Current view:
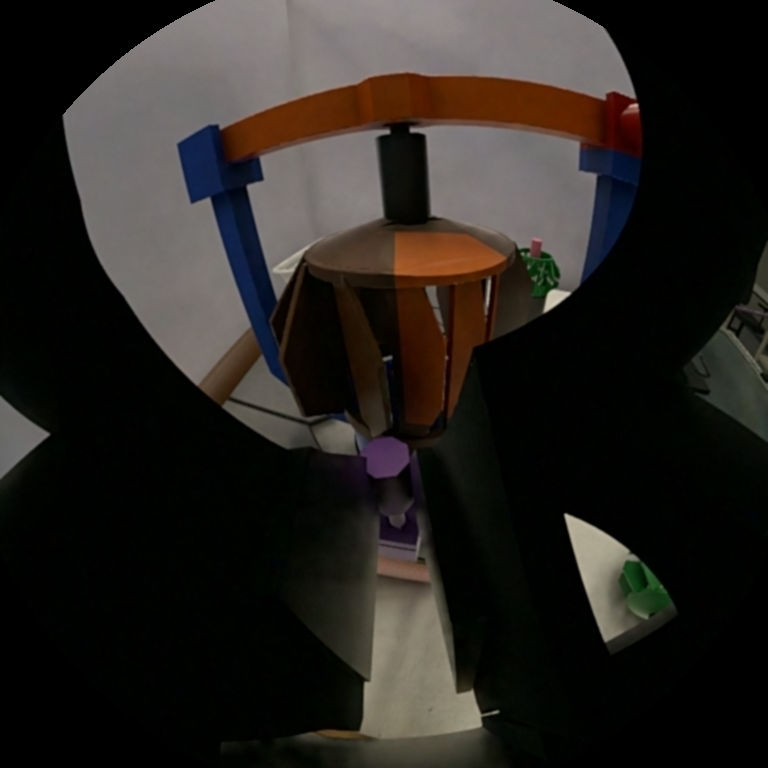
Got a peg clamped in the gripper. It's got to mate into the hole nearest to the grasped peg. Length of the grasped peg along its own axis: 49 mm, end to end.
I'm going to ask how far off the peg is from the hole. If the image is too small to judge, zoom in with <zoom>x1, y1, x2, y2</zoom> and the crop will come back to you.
<zoom>350, 480, 450, 580</zoom>
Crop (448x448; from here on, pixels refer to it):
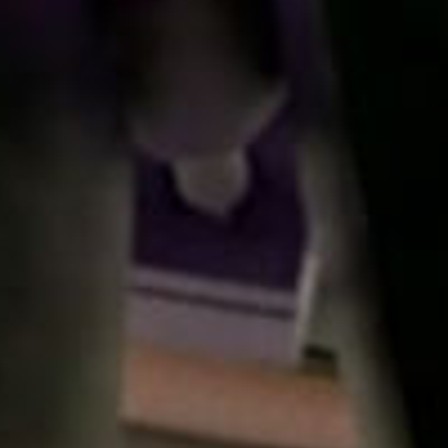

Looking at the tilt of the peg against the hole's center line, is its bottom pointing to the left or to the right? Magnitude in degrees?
right, 1°

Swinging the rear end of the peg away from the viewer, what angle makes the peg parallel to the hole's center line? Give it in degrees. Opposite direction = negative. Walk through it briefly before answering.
Bottom at [217, 196]
30 mm back along its center line: [184, 42]
If it were straight, that would be at [196, 62]
The difference has a component of 21.9 px away from the viewer
At about 11.96 px/mm, that's 21.9 / 11.96 = 1.8 mm
Its rear end leans asin(1.8 / 30) = 3° that way, so its bottom points toward the viewer
Answer: -3

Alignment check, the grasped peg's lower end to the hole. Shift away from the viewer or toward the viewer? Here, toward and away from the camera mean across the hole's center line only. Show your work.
Bottom at [217, 196], hole at [213, 180]
Gap along the axis ≈ 1.7 mm
Pushed straight in, it lands at [217, 202]
Its miss has a component of 22.8 px toward the viewer
Scale that way ≈ 9.63 px/mm
Offset = 22.8 / 9.63 = 2.4 mm
Answer: away
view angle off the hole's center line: 20°
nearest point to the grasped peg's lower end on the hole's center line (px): [212, 174]
